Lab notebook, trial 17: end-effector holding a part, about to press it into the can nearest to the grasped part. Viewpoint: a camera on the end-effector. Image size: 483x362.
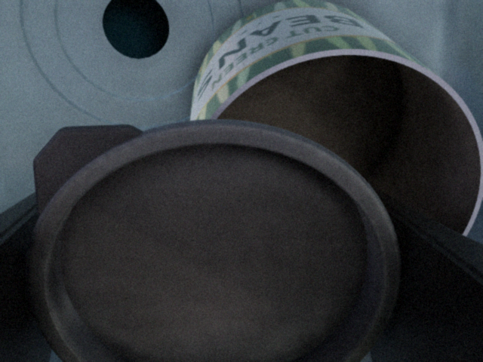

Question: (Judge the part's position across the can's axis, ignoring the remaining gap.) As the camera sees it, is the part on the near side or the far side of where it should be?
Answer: the far side
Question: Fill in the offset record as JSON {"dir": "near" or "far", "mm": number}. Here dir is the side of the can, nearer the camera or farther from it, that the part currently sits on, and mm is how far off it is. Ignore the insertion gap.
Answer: {"dir": "far", "mm": 2.9}
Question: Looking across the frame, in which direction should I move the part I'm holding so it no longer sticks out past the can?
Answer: To the right.
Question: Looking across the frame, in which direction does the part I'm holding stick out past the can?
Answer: To the left.
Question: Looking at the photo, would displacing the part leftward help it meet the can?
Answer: No
